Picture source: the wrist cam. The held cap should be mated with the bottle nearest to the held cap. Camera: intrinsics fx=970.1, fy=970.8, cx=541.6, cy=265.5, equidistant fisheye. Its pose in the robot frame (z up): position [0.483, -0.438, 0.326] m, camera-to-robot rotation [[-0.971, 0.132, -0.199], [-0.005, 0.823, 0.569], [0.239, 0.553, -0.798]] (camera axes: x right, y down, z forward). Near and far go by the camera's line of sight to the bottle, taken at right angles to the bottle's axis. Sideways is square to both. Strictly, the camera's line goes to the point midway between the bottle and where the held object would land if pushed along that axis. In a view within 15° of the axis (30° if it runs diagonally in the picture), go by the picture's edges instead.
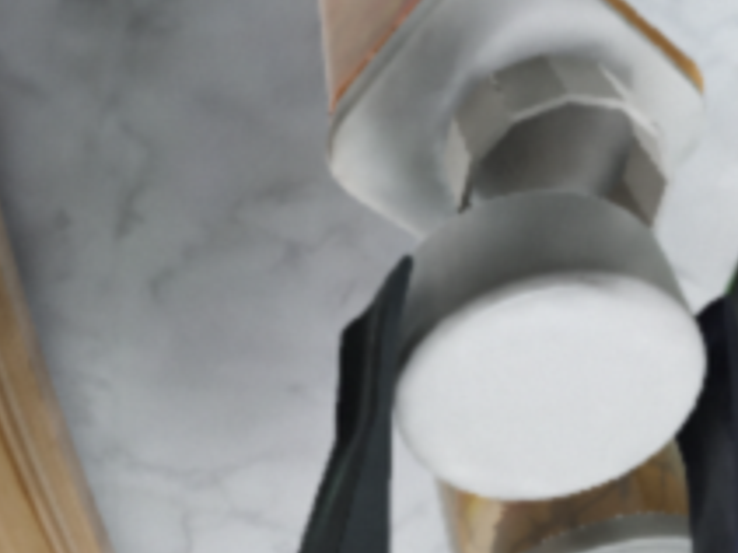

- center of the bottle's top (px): x=569, y=196
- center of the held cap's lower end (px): x=528, y=307
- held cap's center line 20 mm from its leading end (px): x=555, y=405
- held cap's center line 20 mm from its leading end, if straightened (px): x=563, y=397
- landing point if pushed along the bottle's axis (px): x=496, y=224

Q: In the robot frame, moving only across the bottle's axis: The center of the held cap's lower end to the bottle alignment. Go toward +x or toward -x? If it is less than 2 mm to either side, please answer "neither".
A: -x

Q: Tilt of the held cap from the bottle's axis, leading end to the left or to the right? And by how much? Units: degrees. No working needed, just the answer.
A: right, 4.1 degrees

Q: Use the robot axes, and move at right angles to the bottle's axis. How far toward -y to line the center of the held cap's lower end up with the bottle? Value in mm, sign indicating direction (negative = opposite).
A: 3.6

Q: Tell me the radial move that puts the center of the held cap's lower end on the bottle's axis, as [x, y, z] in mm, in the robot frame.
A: [-12.4, -3.6, 0.0]

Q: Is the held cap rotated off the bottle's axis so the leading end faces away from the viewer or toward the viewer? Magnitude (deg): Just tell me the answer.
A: toward, 2.4 degrees

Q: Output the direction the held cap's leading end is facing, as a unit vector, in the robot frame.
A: [-0.05, -0.06, -1.00]

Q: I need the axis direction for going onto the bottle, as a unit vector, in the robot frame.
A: [0.00, 0.00, -1.00]

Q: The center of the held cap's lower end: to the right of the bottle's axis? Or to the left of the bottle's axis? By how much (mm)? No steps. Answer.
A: left, 12.9 mm

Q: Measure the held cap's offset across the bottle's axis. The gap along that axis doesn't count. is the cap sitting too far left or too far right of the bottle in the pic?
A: too far left
